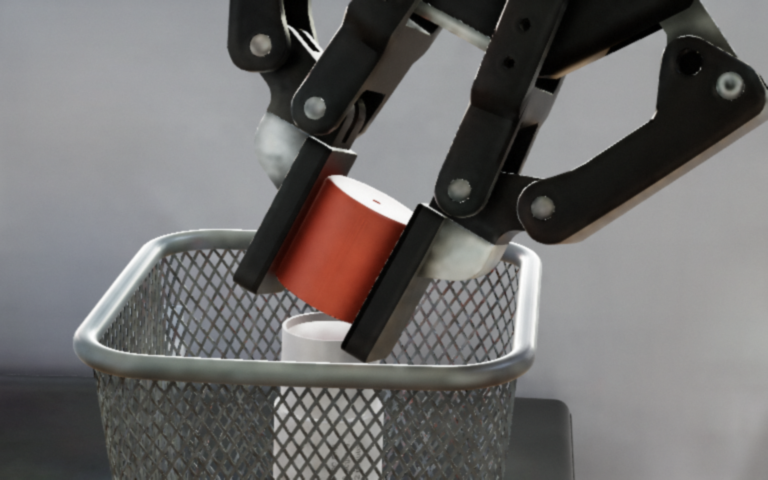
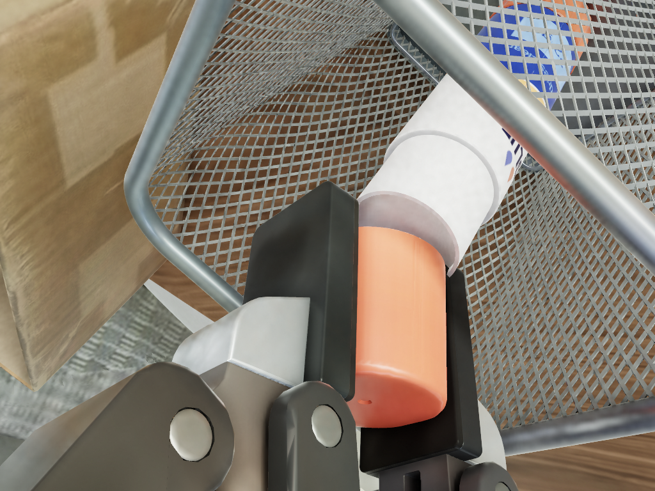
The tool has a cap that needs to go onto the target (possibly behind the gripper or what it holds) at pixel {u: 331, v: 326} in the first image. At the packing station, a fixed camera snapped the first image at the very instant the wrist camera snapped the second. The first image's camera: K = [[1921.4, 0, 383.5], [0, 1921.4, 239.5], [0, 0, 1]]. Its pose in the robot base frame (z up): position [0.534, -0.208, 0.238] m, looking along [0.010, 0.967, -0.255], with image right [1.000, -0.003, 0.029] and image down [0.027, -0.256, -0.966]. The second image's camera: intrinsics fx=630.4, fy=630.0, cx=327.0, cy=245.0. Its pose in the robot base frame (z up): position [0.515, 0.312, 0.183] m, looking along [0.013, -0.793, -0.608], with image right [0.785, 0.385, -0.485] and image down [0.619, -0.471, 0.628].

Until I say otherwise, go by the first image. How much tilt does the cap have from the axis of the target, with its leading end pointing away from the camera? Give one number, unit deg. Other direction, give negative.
-1
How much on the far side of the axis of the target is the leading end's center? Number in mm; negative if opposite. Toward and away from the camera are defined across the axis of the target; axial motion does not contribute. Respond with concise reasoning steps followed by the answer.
The first image: leading end at (325, 297), target at (331, 326)
The second image: leading end at (372, 267), target at (401, 240)
Let g be the gap along the axis, d the offset away from the first image's camera, and s the offset to the right in the first image
s ≈ -1.5 mm
In the first image it looks 6.5 mm out along the axis: 0.95 g + 0.3 d = 6.5
In the second image it looks 7.1 mm out along the axis: 0.75 g - 0.66 d + 0.08 s = 7.1
Solving: g = 7.6 mm, d = -2.3 mm
Answer: -2.3
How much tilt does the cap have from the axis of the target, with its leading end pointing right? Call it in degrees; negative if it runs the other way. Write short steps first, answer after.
Leading end at (325, 297)
20 mm back along its center line: (365, 223)
If it were straight, that would be at (327, 214)
The difference has a component of 38.0 px right
At about 4.35 px/mm, that's 38.0 / 4.35 = 8.7 mm
Its tail end leans asin(8.7 / 20) = 26° that way, so its leading end points left
Answer: -26
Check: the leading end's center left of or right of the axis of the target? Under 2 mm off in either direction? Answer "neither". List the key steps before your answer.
Leading end at (325, 297), target at (331, 326)
Gap along the axis ≈ 7.6 mm
Pushed straight on, it lands at (325, 328)
Its miss has a component of 6.3 px left
Scale that way ≈ 4.27 px/mm
Offset = 6.3 / 4.27 = 1.5 mm
Answer: neither
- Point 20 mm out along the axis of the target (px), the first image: (333, 243)
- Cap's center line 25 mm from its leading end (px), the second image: (365, 397)
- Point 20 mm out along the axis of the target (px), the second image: (352, 314)
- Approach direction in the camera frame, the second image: [0.49, -0.63, 0.61]
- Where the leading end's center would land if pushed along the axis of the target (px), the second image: (389, 242)
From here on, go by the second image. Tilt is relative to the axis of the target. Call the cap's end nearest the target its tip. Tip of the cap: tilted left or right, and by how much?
Left by 26°
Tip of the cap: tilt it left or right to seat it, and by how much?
Right by 26°
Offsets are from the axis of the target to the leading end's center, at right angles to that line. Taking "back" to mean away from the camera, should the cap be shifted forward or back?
forward
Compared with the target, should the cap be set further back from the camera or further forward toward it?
Further forward
